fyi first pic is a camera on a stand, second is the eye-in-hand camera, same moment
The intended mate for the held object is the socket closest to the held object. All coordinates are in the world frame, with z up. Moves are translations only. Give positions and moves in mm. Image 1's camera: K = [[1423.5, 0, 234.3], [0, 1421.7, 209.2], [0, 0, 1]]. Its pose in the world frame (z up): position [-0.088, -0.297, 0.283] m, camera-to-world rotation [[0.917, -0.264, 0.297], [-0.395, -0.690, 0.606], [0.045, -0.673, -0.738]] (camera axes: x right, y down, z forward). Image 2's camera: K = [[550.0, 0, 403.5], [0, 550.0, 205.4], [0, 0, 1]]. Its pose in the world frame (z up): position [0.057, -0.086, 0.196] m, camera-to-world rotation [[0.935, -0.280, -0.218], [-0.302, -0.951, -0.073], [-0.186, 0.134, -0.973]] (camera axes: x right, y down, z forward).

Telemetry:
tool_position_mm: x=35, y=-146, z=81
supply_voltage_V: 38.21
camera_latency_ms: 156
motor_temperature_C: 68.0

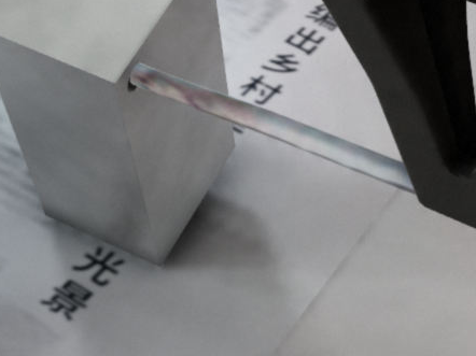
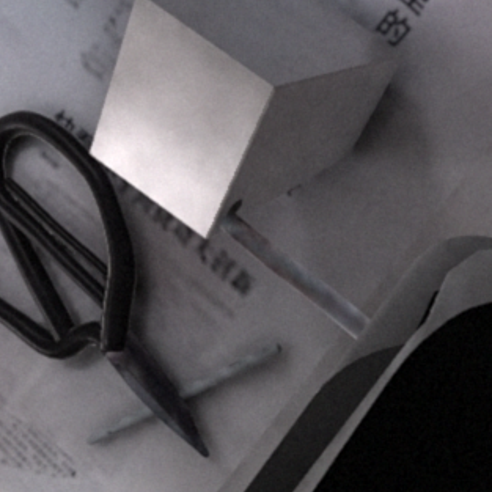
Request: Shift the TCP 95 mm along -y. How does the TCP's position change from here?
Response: x=0, y=-95, z=0
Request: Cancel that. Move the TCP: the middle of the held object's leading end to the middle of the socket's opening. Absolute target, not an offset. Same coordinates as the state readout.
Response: x=36, y=-144, z=77
